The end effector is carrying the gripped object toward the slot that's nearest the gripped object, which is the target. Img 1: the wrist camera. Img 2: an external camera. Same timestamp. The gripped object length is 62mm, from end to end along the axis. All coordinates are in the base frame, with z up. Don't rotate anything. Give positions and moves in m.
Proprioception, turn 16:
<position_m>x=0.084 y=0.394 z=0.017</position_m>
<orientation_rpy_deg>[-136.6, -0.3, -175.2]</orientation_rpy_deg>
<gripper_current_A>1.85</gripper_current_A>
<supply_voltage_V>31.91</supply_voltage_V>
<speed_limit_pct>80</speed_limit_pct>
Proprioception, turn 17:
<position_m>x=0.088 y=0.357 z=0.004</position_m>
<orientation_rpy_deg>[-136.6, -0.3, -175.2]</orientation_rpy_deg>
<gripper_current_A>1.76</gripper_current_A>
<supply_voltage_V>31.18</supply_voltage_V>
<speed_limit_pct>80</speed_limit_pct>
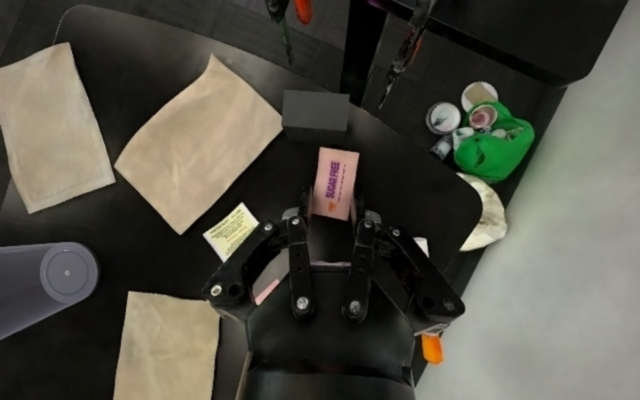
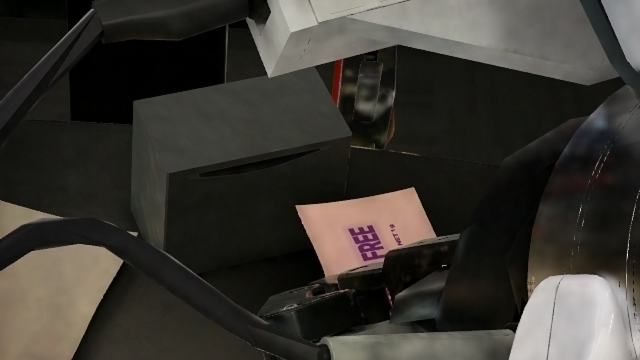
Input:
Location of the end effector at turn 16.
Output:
x=0.084 y=0.394 z=0.017
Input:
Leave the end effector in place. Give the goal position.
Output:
x=0.088 y=0.357 z=0.004
